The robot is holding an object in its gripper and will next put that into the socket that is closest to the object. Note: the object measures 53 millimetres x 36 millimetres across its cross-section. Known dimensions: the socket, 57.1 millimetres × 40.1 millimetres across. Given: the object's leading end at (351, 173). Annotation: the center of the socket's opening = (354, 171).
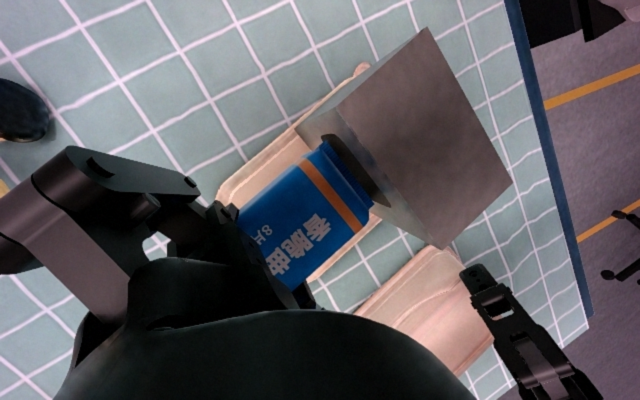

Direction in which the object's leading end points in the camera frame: [0.75, -0.66, 0.07]
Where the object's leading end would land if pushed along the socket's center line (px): (355, 169)
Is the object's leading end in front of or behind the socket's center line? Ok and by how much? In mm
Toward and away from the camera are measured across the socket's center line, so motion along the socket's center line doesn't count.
Unclear from this view: probably between 8.0 mm in front and 3.0 mm behind. I'd look again from closer, or from another side.
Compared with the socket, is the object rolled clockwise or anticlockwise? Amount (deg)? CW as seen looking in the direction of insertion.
1° anticlockwise
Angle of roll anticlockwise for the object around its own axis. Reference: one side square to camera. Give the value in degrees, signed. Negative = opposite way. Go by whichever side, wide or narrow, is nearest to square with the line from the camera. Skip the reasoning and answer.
-16
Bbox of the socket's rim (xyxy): [317, 132, 396, 210]
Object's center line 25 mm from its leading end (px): (320, 200)
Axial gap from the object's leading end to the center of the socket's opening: 3.2 mm
